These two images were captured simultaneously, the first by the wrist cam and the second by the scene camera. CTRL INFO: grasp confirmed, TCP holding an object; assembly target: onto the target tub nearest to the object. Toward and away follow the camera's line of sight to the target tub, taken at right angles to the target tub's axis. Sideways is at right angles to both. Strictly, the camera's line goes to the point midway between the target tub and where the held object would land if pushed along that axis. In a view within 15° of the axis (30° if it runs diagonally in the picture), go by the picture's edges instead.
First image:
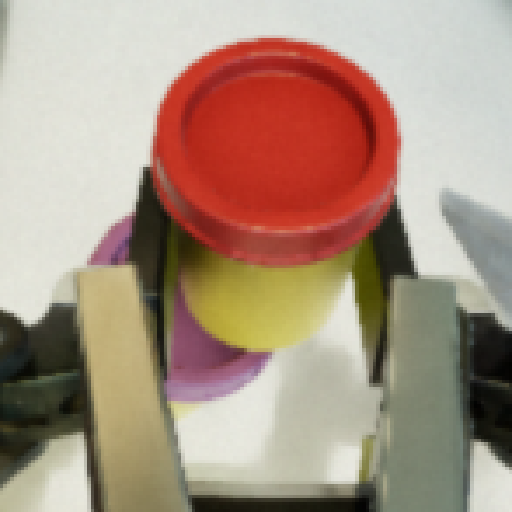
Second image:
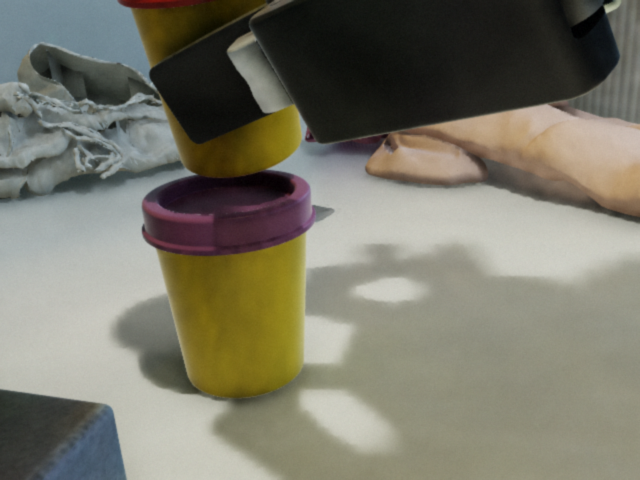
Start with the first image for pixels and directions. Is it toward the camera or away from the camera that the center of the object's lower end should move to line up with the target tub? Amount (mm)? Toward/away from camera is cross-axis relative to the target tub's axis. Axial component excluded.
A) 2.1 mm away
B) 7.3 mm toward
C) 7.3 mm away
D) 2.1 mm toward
B
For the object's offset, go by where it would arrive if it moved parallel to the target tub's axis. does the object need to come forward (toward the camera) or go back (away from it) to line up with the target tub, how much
forward, 7.3 mm
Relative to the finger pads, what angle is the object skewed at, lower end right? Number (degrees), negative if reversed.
-1
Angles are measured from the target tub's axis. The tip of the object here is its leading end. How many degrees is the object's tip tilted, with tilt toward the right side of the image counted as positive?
13°
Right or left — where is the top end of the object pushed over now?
It is pushed over to the left.
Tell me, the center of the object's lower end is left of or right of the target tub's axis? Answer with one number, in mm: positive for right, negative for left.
12.5
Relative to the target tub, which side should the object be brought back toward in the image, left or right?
Left
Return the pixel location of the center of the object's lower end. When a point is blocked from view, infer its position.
(261, 278)
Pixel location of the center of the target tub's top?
(190, 289)
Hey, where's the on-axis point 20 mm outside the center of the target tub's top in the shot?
(211, 250)
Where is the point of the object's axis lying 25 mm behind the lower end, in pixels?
(268, 222)
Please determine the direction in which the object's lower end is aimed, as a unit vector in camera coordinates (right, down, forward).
[-0.04, 0.66, 0.75]
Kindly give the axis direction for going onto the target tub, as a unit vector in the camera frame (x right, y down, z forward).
[-0.28, 0.62, 0.74]
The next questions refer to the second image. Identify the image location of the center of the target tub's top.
(226, 190)
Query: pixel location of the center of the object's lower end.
(242, 149)
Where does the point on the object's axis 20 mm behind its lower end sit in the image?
(227, 84)
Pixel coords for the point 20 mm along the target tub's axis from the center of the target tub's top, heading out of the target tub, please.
(218, 119)
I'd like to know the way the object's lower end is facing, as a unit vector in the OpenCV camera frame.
[0.14, 0.82, 0.56]
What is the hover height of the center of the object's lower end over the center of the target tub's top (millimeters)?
8.3 mm
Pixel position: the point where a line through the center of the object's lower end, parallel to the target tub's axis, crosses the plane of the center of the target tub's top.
(245, 176)
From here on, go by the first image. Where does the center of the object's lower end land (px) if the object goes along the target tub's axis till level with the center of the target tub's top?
(251, 293)
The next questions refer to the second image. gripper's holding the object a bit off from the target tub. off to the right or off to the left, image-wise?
to the right
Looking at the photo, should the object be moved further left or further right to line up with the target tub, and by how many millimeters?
Further left, 5.7 mm
